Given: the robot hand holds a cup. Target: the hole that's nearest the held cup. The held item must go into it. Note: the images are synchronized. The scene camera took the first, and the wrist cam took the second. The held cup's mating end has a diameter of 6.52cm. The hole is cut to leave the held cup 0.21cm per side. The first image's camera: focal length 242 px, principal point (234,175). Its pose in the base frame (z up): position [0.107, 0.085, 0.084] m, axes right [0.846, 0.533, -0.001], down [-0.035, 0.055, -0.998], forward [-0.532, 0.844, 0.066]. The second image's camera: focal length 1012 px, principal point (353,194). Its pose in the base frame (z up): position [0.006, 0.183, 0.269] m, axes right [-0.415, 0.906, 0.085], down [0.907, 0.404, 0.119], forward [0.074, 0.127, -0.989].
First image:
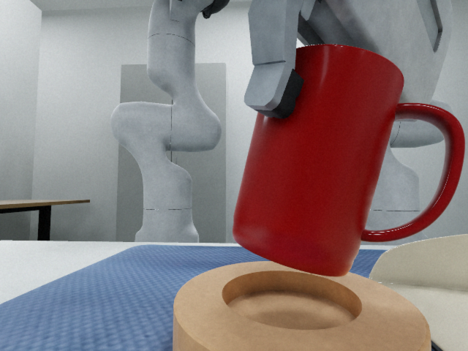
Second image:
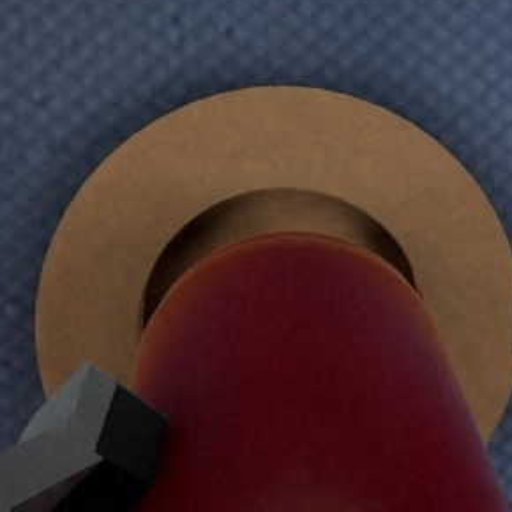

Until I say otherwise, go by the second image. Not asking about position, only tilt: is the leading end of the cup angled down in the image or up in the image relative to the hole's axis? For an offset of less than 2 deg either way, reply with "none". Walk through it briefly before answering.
Leading end at (290,354)
50 mm back along its center line: (299,503)
If it were straight, that would be at (297,435)
The difference has a component of 71.2 px down in the image
At about 5.57 px/mm, that's 71.2 / 5.57 = 12.8 mm
Its back end leans asin(12.8 / 50) = 15° that way, so its leading end points up in the image
Final answer: up
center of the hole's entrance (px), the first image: (287,292)
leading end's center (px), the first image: (286,251)
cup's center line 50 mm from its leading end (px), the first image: (309,161)
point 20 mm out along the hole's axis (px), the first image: (287,253)
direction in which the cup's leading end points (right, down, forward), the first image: [-0.25, 0.97, -0.04]
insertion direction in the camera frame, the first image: [0.00, 1.00, -0.07]
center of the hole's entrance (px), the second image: (283,331)
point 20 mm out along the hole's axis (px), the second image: (285,354)
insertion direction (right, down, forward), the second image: [-0.08, -0.12, 0.99]
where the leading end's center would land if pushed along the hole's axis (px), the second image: (288,330)
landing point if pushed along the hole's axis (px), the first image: (287,291)
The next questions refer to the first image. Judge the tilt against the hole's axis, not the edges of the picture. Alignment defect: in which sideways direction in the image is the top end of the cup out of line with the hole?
Right
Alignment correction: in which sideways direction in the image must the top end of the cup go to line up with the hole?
Left
